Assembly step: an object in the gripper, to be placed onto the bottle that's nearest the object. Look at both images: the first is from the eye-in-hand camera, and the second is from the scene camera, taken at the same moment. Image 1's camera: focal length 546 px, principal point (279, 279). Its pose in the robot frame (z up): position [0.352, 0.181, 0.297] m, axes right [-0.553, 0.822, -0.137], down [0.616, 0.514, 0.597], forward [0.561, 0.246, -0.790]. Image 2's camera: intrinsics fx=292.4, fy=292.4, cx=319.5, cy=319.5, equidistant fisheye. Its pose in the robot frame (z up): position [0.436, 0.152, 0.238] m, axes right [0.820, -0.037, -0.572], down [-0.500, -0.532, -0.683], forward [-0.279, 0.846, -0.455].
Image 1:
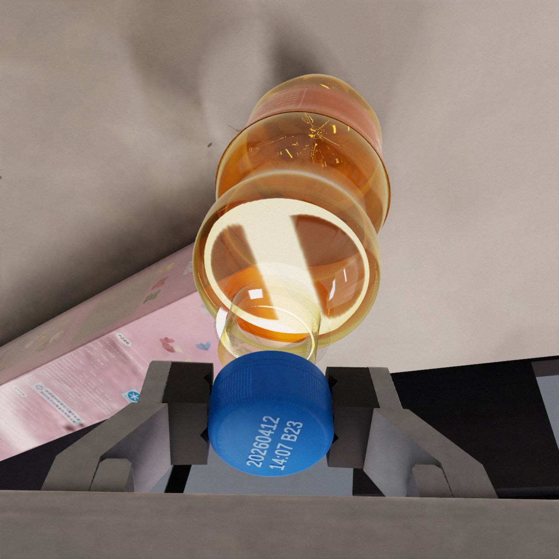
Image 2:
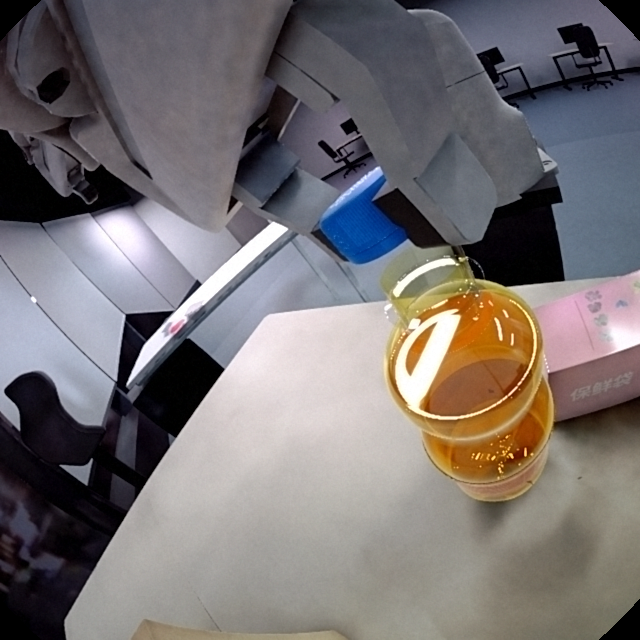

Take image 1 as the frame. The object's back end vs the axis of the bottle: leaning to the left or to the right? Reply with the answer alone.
right
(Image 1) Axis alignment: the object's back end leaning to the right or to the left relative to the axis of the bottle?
right
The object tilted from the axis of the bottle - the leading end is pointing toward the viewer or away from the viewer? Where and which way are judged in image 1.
away
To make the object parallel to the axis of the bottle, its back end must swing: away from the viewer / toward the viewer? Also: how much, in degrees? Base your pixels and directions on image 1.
away, 4 degrees
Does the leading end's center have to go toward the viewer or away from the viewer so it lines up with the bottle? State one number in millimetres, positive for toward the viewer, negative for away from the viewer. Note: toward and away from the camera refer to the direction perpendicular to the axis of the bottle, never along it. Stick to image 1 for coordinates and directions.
-0.6
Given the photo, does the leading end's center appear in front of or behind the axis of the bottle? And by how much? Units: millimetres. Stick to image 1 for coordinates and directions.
in front, 0.6 mm
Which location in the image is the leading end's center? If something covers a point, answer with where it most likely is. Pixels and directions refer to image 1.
(271, 393)
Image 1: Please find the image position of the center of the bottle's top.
(269, 341)
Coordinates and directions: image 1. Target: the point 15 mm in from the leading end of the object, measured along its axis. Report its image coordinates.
(270, 444)
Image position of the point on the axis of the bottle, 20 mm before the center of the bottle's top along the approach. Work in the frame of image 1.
(256, 399)
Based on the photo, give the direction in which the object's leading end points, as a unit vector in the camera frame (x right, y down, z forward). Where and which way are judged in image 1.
[-0.01, -0.56, 0.83]
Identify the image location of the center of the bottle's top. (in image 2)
(428, 280)
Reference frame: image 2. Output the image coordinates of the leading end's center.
(392, 230)
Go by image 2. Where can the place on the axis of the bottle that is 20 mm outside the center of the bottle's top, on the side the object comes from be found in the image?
(396, 221)
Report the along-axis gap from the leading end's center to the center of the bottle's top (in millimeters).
17.6 mm
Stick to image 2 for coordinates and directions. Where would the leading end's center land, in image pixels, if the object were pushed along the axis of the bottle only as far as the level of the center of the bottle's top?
(420, 280)
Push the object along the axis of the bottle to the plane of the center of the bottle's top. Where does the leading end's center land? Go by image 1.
(280, 342)
